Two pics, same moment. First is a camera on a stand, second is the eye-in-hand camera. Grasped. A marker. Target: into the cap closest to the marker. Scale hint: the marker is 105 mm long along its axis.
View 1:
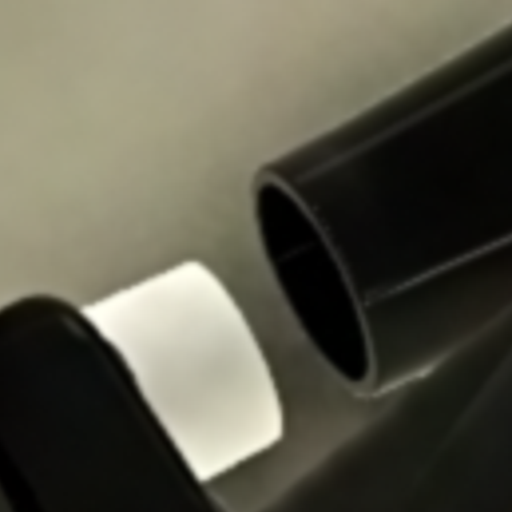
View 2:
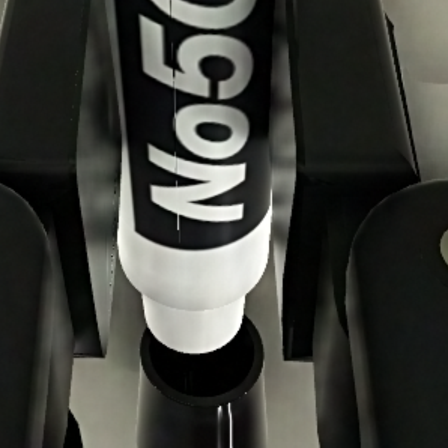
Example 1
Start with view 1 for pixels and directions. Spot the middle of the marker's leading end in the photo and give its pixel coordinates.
(232, 352)
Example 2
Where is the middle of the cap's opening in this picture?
(313, 282)
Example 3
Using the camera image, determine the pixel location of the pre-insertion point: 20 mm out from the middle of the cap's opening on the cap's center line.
(25, 423)
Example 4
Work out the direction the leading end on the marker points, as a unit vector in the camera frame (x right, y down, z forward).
[0.87, -0.43, 0.25]
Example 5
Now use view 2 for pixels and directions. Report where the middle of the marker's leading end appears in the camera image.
(193, 310)
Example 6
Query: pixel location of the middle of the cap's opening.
(201, 348)
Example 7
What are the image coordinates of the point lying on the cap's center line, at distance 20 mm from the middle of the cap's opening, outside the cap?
(201, 252)
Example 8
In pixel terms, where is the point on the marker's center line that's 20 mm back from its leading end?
(192, 205)
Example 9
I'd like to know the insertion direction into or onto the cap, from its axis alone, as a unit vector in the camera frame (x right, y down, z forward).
[0.08, 0.73, 0.68]
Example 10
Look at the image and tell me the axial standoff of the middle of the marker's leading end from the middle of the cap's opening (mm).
6.3
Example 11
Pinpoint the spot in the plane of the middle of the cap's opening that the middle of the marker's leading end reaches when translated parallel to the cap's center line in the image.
(193, 337)
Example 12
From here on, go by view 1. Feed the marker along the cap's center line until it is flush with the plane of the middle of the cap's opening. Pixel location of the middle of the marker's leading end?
(321, 308)
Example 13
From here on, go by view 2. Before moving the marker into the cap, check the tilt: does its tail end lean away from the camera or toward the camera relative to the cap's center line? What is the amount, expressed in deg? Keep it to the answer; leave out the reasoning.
0°
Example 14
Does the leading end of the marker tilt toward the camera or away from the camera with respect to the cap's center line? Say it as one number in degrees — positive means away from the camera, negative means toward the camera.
0
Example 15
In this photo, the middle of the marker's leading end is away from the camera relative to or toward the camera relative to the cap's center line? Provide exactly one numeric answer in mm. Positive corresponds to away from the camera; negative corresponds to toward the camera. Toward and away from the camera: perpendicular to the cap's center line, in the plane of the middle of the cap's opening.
1.5
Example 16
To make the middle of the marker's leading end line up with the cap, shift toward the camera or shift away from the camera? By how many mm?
1.5 mm toward
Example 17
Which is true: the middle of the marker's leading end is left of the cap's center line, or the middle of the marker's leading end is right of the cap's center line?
Left
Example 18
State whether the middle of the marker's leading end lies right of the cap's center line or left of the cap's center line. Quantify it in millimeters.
1.0 mm left
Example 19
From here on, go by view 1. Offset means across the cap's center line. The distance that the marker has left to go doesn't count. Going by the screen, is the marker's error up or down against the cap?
The error is down on the screen.
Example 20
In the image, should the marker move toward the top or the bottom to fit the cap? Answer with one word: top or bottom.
top
